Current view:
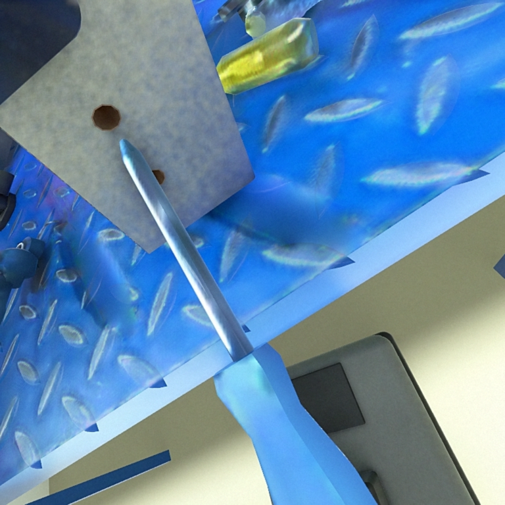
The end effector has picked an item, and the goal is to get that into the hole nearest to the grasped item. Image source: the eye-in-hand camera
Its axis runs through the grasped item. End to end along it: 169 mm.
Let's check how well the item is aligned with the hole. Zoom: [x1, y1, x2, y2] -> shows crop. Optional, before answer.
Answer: [70, 80, 200, 210]
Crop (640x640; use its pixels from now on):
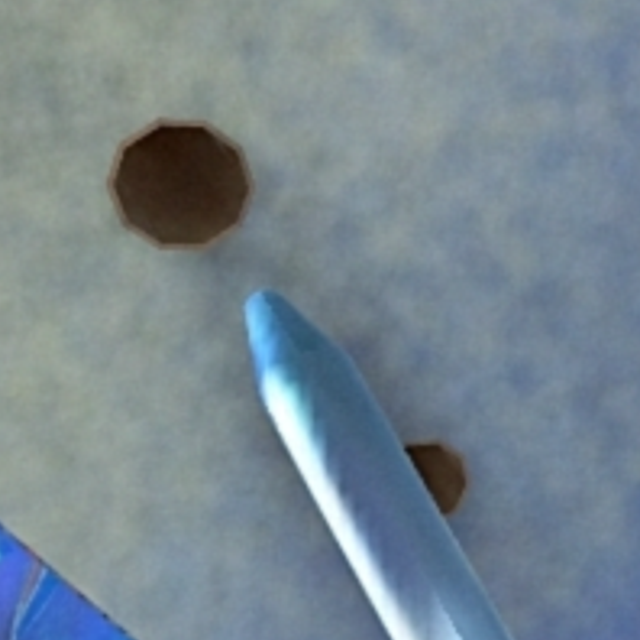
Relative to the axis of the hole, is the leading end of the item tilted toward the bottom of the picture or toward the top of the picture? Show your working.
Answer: Leading end at (262, 303)
20 mm back along its center line: (408, 557)
If it were straight, that would be at (367, 461)
The difference has a component of 118.9 px toward the bottom of the picture
At about 15.89 px/mm, that's 118.9 / 15.89 = 7.5 mm
Its tail end leans asin(7.5 / 20) = 22° that way, so its leading end points toward the top of the picture
Answer: up
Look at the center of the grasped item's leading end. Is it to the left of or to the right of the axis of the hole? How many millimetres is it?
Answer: 1.8 mm right
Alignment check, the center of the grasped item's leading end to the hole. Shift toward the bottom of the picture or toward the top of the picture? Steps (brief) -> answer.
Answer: Leading end at (262, 303), hole at (182, 186)
Gap along the axis ≈ 1.2 mm
Pushed straight in, it lands at (257, 294)
Its miss has a component of 123.6 px toward the bottom of the picture
Scale that way ≈ 17.69 px/mm
Offset = 123.6 / 17.69 = 7.0 mm
Answer: up
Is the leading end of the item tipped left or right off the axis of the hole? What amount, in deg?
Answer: 2 degrees left
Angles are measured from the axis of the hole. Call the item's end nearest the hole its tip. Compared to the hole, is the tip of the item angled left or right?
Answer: Left.
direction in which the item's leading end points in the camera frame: [-0.52, -0.82, 0.22]
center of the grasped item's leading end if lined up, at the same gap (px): (188, 194)
